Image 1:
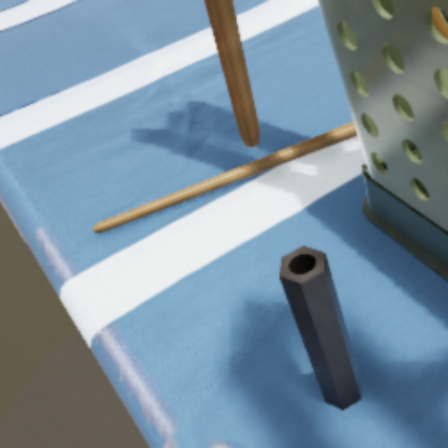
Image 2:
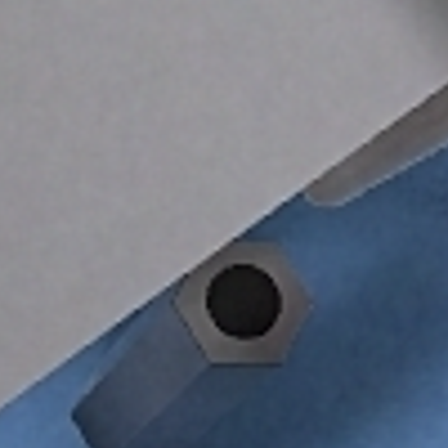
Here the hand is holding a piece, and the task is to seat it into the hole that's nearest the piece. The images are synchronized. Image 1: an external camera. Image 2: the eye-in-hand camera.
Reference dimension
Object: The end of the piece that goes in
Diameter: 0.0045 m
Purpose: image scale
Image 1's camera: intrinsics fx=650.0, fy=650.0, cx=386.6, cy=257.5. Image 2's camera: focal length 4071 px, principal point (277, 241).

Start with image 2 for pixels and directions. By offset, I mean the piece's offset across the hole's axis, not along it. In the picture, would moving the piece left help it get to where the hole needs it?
No
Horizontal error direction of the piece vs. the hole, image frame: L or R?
L
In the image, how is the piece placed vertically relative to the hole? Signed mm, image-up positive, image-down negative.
+2 mm
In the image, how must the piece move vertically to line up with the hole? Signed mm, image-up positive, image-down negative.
-2 mm
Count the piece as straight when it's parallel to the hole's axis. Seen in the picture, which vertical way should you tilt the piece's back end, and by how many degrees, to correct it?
Up, 4°
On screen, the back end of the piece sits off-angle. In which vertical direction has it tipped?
Down
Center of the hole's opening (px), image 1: (302, 264)
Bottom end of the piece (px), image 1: (252, 144)
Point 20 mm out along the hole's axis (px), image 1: (280, 197)
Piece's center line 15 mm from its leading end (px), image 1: (235, 71)
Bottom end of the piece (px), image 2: (320, 187)
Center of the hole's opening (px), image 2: (243, 301)
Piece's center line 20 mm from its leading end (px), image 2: (387, 143)
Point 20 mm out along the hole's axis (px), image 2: (294, 250)
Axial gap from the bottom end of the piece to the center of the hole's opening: 34 mm
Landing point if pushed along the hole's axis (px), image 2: (230, 281)
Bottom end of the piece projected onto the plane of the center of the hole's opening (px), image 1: (294, 268)
